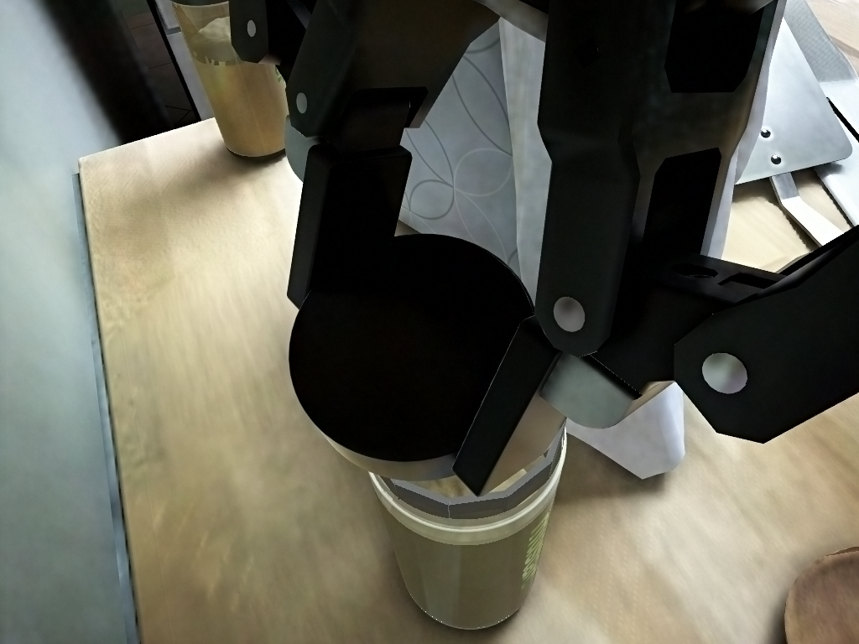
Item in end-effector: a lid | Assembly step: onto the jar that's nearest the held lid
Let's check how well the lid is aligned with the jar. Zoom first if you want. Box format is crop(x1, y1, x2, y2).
crop(190, 170, 640, 620)
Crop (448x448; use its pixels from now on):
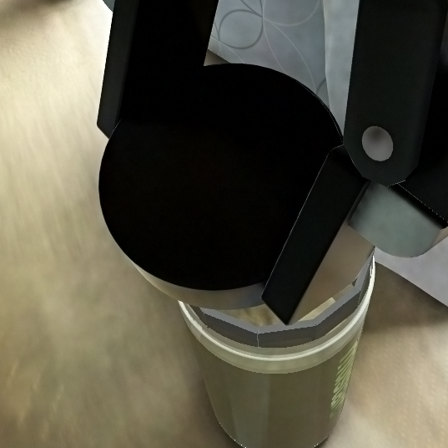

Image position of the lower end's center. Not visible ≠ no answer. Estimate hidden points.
(230, 192)

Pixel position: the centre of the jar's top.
(270, 233)

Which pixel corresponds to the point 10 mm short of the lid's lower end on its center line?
(221, 171)

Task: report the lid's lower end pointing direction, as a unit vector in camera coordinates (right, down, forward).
[0.15, 0.47, 0.87]

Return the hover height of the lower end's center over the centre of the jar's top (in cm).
0.63 cm

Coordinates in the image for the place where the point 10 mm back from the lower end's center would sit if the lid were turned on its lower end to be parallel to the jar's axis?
(226, 165)

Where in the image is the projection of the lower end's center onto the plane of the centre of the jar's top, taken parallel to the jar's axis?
(232, 208)

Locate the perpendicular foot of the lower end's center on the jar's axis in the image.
(269, 218)

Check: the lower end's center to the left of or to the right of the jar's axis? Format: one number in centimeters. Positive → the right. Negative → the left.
-0.78

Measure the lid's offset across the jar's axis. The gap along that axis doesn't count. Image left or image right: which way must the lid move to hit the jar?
Image right

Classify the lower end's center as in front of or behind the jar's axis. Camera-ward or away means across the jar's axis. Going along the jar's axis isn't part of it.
Behind

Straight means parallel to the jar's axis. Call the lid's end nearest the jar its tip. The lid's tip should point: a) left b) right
a

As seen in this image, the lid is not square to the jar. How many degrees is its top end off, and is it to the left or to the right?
6 degrees, to the left

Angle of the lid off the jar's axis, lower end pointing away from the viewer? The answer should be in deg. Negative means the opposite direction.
9
